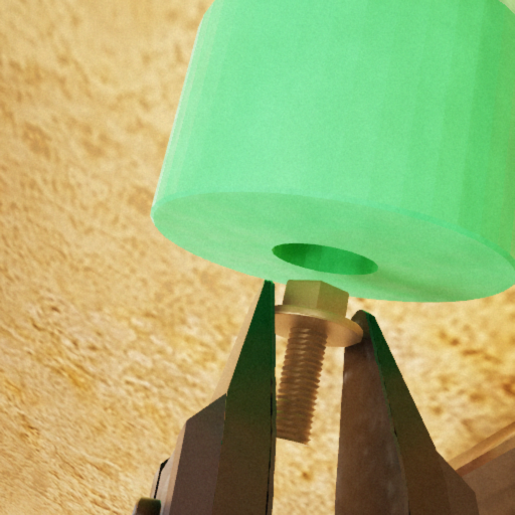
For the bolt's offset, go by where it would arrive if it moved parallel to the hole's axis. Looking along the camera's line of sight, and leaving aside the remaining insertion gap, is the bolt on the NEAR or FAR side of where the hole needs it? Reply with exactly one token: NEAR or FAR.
NEAR
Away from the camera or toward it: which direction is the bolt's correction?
Away from the camera.
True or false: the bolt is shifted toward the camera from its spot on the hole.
True
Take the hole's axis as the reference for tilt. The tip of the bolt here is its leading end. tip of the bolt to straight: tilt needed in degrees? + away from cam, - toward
-9°
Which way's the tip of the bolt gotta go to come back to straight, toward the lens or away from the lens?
Toward
